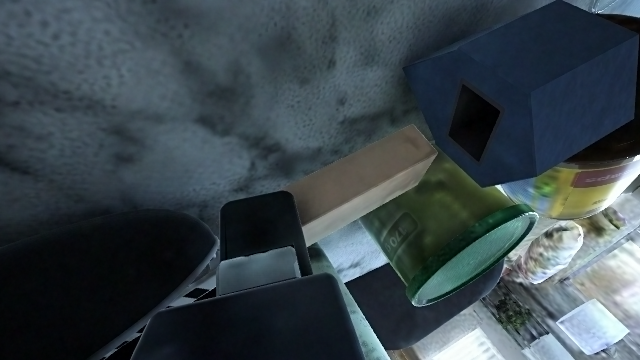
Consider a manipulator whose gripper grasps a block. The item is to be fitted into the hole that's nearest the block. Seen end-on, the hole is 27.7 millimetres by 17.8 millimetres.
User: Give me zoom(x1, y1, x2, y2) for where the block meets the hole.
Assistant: zoom(240, 0, 560, 320)
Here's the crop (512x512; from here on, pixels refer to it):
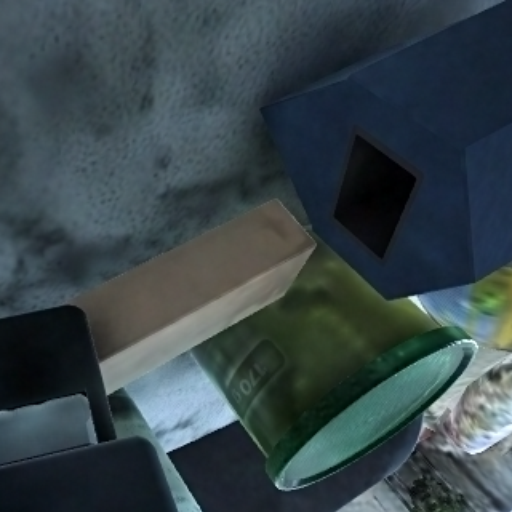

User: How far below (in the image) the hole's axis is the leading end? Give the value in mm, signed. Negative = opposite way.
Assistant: 0.4

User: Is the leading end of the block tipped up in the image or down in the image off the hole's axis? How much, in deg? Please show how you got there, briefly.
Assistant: Leading end at (280, 249)
50 mm back along its center line: (99, 345)
If it were straight, that would be at (97, 348)
The difference has a component of 1.0 px up in the image
At about 4.58 px/mm, that's 1.0 / 4.58 = 0.2 mm
Its tail end leans asin(0.2 / 50) = 0° that way
So: 0°

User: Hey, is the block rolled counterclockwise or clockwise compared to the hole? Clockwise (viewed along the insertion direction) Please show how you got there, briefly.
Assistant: Across its leading end, its midline runs from (262, 227) to (300, 272)
Matched to the hole, that would run from (261, 231) to (301, 269)
So it's rolled about 11° clockwise
So: Clockwise

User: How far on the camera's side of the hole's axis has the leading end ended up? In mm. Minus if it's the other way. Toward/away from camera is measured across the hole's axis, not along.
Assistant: -5.6

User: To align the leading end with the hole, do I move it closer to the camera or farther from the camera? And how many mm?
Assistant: Closer, 5.6 mm

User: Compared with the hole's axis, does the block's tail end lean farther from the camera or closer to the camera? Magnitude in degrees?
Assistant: Closer, 5°

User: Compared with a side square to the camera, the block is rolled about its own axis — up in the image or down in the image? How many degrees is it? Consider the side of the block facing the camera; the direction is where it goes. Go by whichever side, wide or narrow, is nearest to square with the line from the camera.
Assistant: Up, 20°

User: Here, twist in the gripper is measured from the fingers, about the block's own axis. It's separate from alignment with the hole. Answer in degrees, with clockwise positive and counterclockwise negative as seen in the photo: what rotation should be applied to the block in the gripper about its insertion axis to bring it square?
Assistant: -19°

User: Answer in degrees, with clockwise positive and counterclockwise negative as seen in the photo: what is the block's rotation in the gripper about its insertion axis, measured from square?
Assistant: +19°

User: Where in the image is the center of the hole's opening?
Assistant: (369, 199)

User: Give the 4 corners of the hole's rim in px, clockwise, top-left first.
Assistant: (356, 133), (417, 178), (382, 260), (333, 216)

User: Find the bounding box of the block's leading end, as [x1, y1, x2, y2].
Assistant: [250, 196, 318, 296]

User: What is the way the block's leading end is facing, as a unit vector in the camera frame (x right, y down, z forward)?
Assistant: [0.86, -0.43, 0.28]

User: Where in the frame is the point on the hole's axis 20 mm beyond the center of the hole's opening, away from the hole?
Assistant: (301, 236)

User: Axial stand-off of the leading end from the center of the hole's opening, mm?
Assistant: 23.3 mm

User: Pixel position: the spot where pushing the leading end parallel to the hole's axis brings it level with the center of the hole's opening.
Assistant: (357, 208)

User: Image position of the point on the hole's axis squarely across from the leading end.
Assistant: (290, 242)
